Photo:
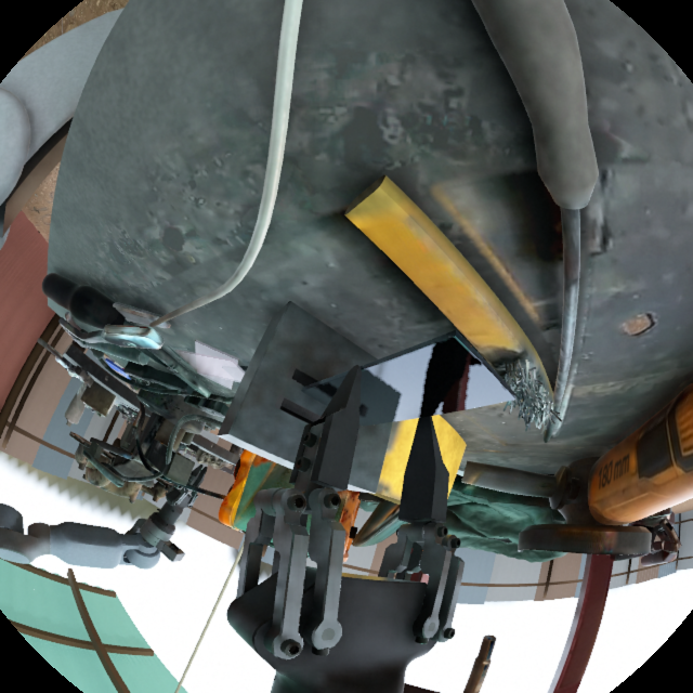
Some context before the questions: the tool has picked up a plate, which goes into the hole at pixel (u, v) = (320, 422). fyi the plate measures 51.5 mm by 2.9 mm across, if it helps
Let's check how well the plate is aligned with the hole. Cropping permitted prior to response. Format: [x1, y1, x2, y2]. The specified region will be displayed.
[210, 220, 570, 580]
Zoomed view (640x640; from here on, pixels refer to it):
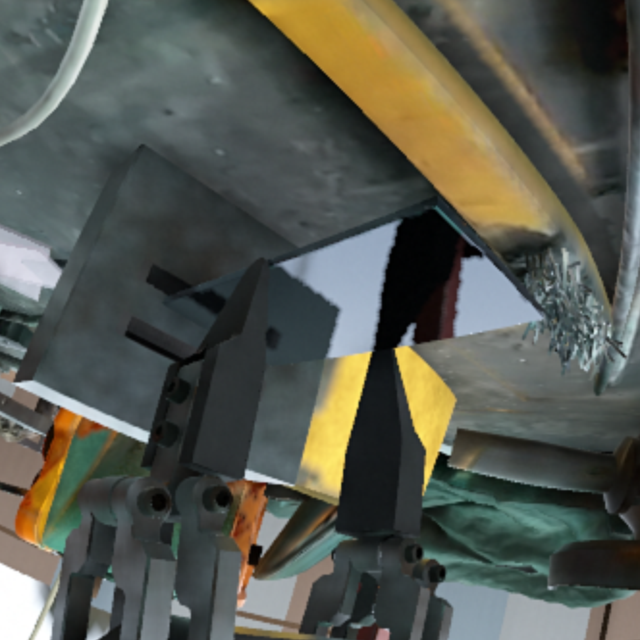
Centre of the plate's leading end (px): (220, 334)
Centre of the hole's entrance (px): (196, 360)
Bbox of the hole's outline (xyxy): [124, 315, 259, 398]
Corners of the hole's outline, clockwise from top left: (132, 315), (259, 379), (254, 398), (124, 335)
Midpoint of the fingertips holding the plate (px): (327, 302)
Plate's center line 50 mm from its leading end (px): (317, 312)
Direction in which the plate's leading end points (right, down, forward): [-0.59, 0.28, 0.75]
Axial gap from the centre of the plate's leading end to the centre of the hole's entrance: 0.5 mm
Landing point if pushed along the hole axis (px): (219, 334)
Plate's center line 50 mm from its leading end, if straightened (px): (315, 310)
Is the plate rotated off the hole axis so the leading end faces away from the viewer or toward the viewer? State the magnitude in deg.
0 deg
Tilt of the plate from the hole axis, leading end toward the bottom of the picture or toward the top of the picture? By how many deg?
Up, 1 deg
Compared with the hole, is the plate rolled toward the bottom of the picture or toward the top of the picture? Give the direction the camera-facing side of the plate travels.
Up
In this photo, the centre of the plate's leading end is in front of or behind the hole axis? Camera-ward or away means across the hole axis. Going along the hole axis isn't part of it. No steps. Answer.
Behind
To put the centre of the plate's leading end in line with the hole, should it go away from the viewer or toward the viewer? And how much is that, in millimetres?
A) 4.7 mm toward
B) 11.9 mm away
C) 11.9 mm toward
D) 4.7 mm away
C
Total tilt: 1 deg
